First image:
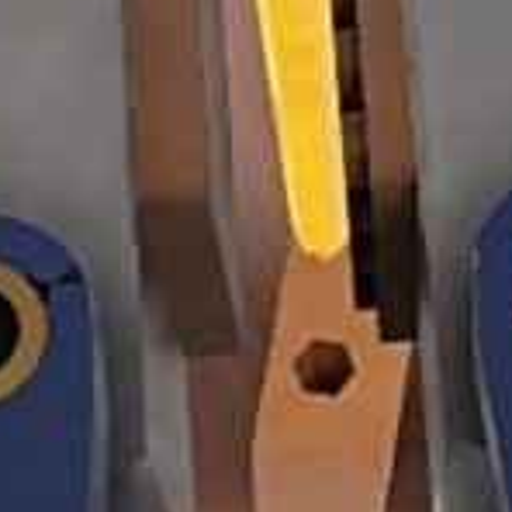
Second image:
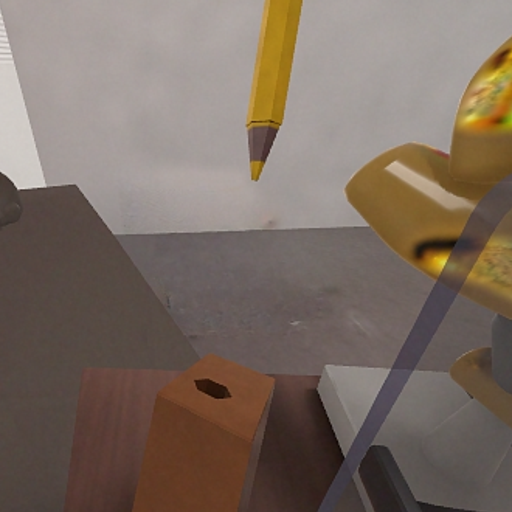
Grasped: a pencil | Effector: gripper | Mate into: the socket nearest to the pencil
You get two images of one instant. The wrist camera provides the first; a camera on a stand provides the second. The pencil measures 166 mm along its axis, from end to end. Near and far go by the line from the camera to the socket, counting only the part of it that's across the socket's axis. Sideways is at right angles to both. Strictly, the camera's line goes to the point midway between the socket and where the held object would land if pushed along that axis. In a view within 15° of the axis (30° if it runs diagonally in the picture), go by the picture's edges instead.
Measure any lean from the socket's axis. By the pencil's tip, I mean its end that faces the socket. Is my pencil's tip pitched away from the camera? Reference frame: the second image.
Yes.

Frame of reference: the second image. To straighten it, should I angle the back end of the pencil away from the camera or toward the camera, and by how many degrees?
Away from the camera, 6 degrees

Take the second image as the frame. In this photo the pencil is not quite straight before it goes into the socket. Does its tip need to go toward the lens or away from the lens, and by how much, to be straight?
Toward the lens, 6°

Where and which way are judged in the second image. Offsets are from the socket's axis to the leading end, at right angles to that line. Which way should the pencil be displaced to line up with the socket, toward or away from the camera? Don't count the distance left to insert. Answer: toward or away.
away

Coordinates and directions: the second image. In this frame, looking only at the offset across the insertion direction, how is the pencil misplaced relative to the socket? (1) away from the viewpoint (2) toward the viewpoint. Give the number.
2

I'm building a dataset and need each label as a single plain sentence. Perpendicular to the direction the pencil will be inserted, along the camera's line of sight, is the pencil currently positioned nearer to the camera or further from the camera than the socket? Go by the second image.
It is positioned nearer to the camera.

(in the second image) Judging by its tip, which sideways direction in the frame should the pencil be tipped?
Left
